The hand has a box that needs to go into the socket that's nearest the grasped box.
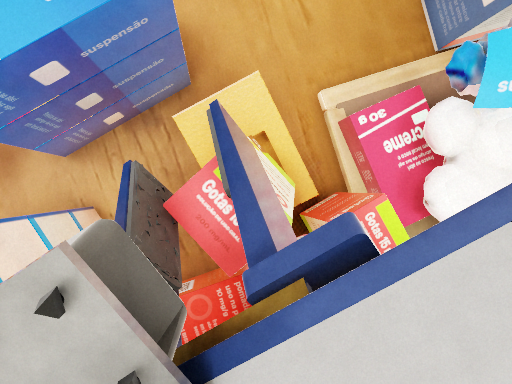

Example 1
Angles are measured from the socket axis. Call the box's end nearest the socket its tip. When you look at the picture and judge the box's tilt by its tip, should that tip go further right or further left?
The tip should go further left.

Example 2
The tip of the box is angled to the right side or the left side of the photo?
It is angled to the right side.

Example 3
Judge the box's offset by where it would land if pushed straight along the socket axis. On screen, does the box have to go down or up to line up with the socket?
Up

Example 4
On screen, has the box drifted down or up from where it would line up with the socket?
Down

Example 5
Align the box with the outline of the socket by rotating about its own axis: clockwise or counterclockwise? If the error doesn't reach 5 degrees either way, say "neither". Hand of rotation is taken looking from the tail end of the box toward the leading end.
clockwise

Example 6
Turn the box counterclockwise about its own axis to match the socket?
no

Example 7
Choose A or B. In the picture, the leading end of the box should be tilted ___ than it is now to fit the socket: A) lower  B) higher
B

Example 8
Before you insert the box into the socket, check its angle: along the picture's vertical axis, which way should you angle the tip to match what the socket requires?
Up

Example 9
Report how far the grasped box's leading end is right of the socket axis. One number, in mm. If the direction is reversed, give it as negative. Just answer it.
-1

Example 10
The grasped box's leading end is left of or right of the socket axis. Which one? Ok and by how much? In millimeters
1 mm left

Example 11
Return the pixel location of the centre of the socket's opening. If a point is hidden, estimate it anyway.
x=254, y=172

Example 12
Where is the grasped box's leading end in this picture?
x=252, y=177

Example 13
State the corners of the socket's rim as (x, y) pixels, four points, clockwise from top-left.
x=213, y=156, x=264, y=130, x=293, y=188, x=244, y=212

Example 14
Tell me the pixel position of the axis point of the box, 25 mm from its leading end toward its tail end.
x=247, y=185

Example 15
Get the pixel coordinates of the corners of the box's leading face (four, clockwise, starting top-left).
x=210, y=171, x=251, y=134, x=295, y=184, x=254, y=219

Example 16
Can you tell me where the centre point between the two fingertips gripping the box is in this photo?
x=189, y=156

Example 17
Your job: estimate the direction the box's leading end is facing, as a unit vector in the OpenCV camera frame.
[0.11, -0.20, 0.97]

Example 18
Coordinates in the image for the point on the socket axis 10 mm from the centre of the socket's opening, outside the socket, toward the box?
x=254, y=176

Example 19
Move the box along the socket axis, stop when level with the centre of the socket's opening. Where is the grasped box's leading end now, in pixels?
x=252, y=175

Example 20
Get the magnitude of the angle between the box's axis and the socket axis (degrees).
8
